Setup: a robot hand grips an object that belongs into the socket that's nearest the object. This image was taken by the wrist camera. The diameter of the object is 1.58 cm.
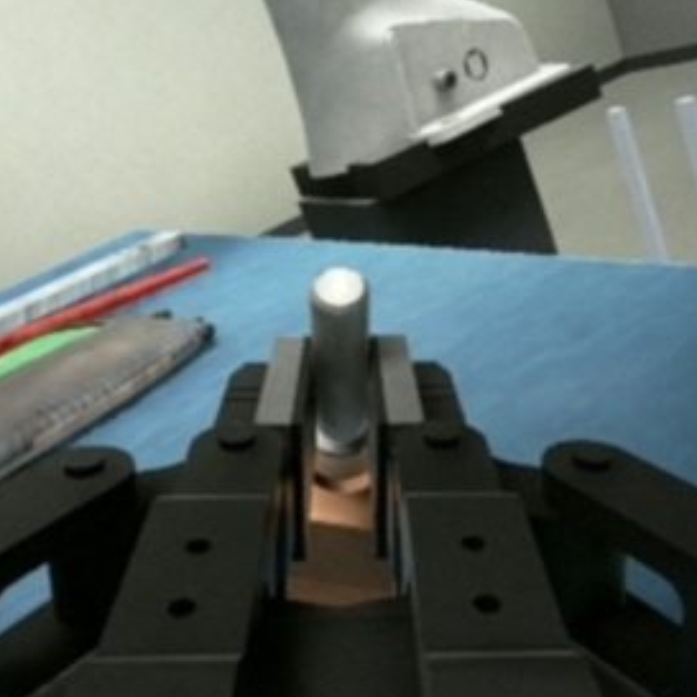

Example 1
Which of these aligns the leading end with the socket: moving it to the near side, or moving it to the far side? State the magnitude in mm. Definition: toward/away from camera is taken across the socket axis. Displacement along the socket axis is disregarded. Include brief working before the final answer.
Leading end at (342, 447), socket at (342, 460)
Gap along the axis ≈ 6.1 mm
Pushed straight in, it lands at (342, 467)
Its miss has a component of 7.0 px to the near side
Scale that way ≈ 3.72 px/mm
Offset = 7.0 / 3.72 = 1.9 mm
So: Far side, 1.9 mm

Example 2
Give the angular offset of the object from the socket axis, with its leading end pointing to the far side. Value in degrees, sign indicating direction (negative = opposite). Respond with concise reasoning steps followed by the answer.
If it were straight, the object would be seen about 42° from end-on
It's seen about 31° from end-on
Its back end leans 42 - 31 = 11° to the near side, so its leading end points to the far side
So: 11

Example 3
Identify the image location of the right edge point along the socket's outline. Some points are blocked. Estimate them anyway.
(384, 460)

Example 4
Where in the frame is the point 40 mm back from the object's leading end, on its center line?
(340, 323)

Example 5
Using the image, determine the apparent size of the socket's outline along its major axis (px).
82 px

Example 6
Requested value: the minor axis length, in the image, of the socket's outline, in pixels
62 px

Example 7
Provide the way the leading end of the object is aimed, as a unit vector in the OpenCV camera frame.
[0.00, 0.65, 0.76]

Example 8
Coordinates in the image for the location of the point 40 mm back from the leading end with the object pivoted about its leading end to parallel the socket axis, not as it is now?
(341, 289)

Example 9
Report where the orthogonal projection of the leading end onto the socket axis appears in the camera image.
(342, 440)
